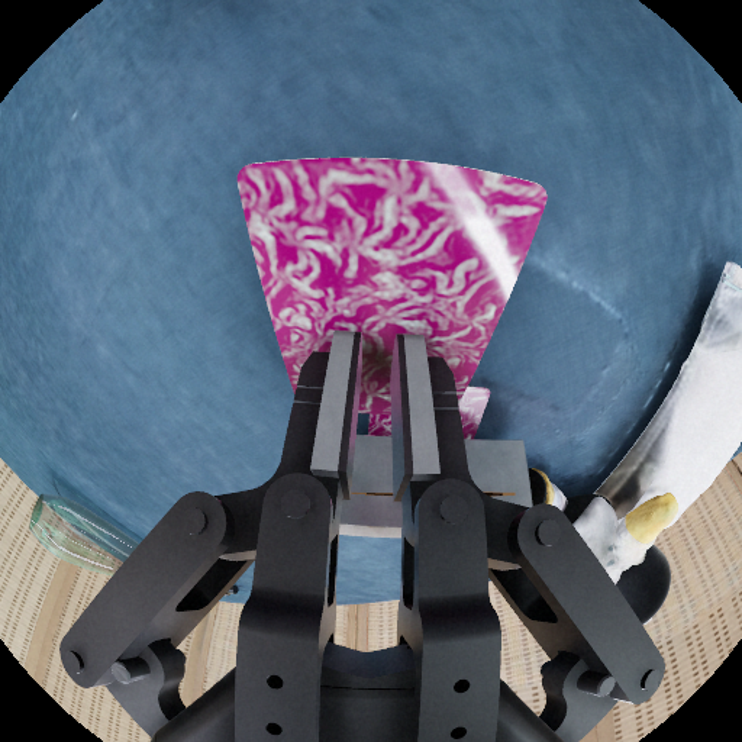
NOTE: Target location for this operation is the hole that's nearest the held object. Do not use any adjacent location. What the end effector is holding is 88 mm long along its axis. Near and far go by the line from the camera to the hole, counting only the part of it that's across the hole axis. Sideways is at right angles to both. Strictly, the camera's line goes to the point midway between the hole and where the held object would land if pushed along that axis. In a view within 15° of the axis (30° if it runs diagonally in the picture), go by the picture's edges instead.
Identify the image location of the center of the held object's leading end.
(375, 414)

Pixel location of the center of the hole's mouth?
(437, 494)

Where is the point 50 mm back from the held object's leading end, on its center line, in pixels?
(384, 316)

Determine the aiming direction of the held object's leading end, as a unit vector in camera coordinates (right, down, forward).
[-0.03, 0.58, 0.81]

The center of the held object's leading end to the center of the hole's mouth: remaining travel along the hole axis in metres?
0.0230 m

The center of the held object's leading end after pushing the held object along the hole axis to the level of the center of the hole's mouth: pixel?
(373, 439)

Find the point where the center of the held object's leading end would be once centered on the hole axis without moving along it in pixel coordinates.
(451, 478)

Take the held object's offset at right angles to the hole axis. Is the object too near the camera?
No
